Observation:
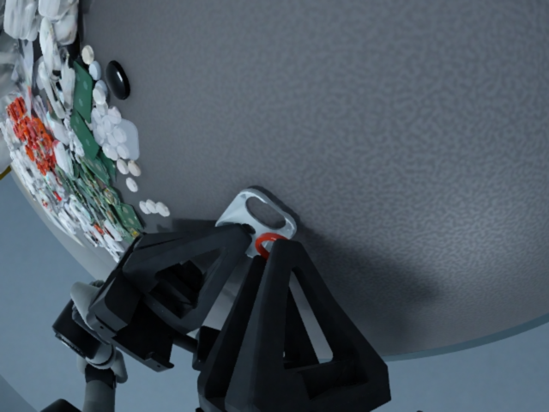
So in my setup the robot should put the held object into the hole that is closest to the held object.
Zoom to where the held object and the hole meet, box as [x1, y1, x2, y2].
[170, 50, 440, 320]
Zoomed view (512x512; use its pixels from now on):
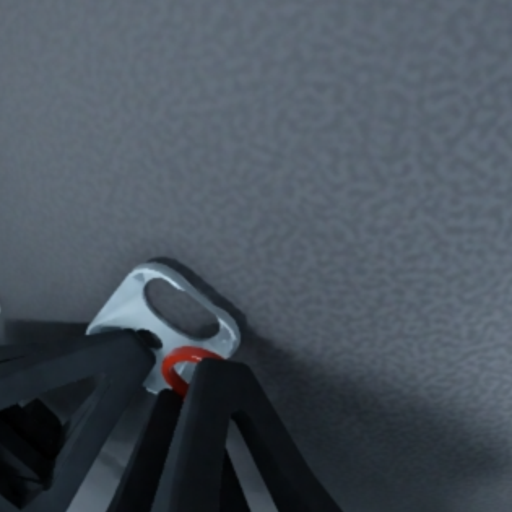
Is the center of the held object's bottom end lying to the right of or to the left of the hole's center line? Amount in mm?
20.1 mm right
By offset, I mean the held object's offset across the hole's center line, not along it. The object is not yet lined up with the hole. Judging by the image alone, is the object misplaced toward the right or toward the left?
Toward the right
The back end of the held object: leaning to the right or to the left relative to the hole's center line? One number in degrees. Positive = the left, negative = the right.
-4
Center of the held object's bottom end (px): (212, 377)
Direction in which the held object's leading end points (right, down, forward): [0.32, -0.66, 0.68]
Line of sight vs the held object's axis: 56°
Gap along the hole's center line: 6.1 mm
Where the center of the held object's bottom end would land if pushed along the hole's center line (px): (219, 362)
